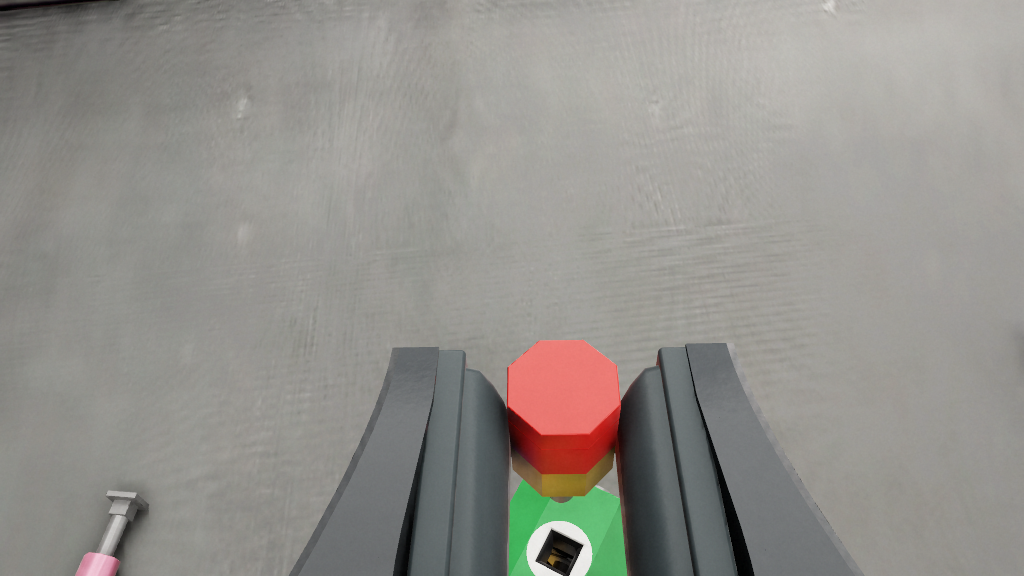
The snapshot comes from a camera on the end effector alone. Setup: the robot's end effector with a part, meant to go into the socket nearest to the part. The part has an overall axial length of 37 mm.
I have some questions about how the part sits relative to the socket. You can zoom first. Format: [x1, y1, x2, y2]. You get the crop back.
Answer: [430, 366, 640, 576]
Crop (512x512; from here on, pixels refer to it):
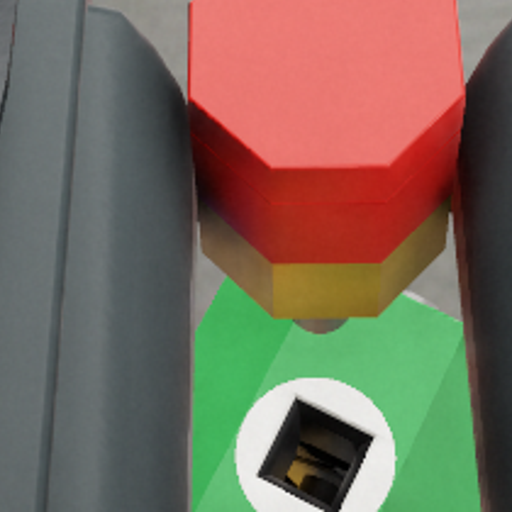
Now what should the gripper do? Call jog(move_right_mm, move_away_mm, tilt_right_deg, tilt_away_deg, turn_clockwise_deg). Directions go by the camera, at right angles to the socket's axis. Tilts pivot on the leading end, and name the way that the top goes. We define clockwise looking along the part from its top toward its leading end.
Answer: jog(-0.4, -3.5, -1, -1, 0)
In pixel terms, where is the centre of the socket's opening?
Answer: (315, 455)
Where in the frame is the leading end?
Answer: (319, 312)
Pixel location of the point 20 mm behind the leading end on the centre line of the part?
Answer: (321, 184)
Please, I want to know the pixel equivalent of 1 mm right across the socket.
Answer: 12.3
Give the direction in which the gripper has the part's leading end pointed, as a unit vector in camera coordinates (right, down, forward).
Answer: [0.04, 0.63, 0.77]
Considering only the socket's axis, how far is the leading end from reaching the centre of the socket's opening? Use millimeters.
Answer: 20 mm
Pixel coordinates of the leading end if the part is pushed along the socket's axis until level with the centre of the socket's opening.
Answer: (320, 412)
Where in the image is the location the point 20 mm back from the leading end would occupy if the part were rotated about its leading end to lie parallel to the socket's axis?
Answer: (317, 188)
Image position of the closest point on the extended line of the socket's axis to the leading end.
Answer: (314, 358)
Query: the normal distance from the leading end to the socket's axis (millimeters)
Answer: 4
